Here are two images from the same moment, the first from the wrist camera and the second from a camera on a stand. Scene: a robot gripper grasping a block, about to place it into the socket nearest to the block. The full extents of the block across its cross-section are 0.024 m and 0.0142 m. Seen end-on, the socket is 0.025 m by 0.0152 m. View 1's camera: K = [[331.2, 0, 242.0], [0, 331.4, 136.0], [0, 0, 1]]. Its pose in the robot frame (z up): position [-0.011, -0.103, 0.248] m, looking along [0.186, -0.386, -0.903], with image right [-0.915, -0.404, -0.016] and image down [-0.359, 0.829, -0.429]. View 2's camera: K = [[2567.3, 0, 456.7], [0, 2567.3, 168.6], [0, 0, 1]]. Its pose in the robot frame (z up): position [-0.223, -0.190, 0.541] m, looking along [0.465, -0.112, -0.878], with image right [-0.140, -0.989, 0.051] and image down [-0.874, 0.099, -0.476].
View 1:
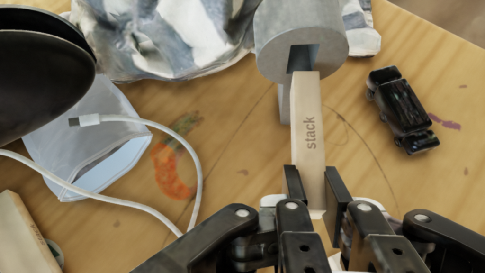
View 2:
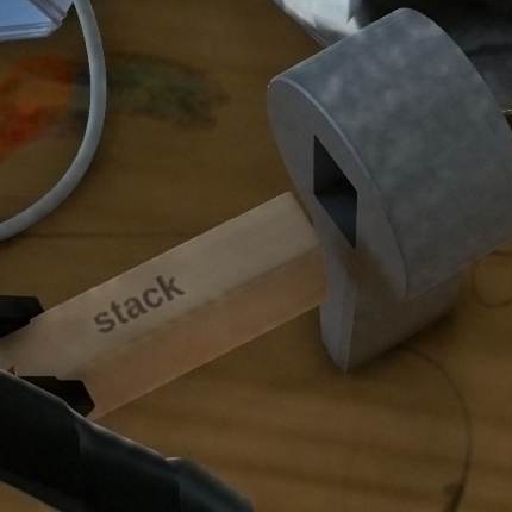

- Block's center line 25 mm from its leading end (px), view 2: (197, 302)
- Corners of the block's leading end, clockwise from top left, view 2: (290, 189), (324, 245), (330, 300), (296, 246)
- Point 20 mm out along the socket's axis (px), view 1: (306, 90)
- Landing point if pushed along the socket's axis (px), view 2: (339, 228)
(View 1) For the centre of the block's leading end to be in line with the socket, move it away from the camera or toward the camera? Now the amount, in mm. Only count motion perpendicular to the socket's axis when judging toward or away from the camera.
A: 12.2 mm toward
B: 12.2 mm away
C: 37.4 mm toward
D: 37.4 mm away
A
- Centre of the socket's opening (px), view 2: (334, 192)
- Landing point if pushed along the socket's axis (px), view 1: (302, 72)
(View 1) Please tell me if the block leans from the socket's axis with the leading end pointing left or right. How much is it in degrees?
Right, 5 deg
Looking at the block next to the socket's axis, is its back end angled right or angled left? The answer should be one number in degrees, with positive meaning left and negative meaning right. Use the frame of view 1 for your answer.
5
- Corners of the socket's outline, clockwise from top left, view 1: (290, 45), (320, 43), (311, 72), (286, 74)
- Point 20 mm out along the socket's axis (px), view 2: (247, 242)
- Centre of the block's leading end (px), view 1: (303, 82)
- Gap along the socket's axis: 6.9 mm
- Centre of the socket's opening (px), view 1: (301, 59)
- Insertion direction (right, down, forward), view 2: [0.82, -0.48, 0.31]
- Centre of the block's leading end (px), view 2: (310, 245)
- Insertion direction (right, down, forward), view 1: [-0.04, -0.90, 0.43]
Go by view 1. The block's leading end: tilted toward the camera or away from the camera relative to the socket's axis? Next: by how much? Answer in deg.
Toward, 1 deg
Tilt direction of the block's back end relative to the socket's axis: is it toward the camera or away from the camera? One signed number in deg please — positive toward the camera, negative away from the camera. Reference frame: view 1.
-1
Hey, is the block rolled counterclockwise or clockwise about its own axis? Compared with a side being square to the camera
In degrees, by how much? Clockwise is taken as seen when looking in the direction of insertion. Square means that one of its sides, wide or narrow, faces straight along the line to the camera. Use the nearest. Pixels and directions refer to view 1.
Clockwise, 8 deg
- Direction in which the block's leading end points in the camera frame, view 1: [0.03, -0.92, 0.39]
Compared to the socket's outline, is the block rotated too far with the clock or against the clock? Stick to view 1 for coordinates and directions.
against
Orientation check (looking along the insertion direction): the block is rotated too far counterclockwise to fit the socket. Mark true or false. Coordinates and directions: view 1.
True
